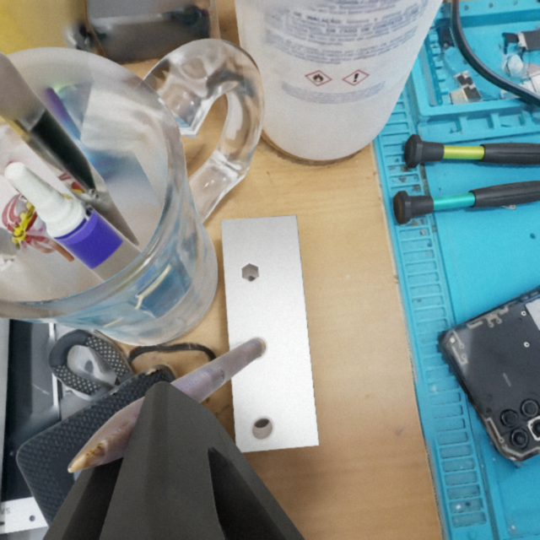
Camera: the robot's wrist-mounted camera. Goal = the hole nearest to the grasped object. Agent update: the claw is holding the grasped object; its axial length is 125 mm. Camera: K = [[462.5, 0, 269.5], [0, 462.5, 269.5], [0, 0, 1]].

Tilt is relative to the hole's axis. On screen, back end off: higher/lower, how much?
Lower, 8.2°
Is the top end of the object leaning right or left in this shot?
Left.
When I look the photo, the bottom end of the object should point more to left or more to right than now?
left
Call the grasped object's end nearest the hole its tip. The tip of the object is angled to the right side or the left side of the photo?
It is angled to the right side.
